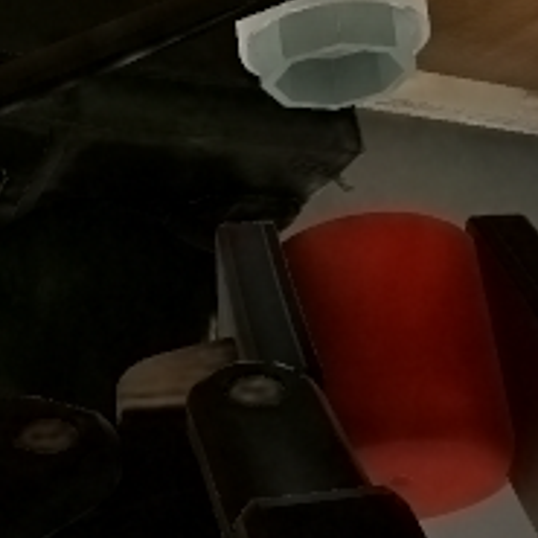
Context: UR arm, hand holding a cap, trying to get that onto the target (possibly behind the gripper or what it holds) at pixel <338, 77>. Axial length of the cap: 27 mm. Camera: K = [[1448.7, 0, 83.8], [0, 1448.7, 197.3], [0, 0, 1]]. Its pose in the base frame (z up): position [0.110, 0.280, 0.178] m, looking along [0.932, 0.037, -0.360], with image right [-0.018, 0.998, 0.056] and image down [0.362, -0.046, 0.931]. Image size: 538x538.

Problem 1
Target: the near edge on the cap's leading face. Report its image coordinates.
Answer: [357, 212]
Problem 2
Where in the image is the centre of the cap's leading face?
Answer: [366, 272]
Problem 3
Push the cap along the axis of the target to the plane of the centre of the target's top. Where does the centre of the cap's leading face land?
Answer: [341, 83]
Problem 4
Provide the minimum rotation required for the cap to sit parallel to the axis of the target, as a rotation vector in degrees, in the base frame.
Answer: [-2, 14, 0]
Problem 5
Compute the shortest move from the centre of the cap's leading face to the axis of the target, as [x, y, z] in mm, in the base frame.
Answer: [-1.6, -0.6, 0.0]
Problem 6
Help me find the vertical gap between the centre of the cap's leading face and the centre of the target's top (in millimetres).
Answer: 24.7 mm
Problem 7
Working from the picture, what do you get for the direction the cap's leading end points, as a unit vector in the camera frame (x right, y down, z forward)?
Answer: [-0.03, -0.82, 0.57]
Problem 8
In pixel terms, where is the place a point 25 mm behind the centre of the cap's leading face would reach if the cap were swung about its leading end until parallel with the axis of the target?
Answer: [394, 485]
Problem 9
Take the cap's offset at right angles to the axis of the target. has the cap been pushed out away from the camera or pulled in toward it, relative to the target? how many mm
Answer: pushed out away from the camera, 1.7 mm
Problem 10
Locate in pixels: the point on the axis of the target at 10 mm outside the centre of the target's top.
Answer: [348, 152]
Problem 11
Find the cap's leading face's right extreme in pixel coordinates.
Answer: [480, 256]
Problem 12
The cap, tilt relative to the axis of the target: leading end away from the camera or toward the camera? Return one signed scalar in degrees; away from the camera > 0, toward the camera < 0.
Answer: 14
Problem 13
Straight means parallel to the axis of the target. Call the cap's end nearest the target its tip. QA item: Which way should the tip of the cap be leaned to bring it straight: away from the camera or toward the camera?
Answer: The tip should be leaned 14° toward the camera.
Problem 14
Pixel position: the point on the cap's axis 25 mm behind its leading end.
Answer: [398, 469]
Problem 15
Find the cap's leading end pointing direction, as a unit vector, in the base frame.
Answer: [0.23, 0.03, -0.97]
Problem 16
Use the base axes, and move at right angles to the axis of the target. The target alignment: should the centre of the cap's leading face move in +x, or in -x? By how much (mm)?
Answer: -x, 1.6 mm
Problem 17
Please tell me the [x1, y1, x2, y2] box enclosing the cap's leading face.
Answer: [254, 210, 479, 328]
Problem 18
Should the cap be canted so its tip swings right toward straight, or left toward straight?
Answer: Right
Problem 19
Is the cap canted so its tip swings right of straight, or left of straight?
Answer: Left
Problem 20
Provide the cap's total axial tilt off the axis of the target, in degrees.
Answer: 14 degrees
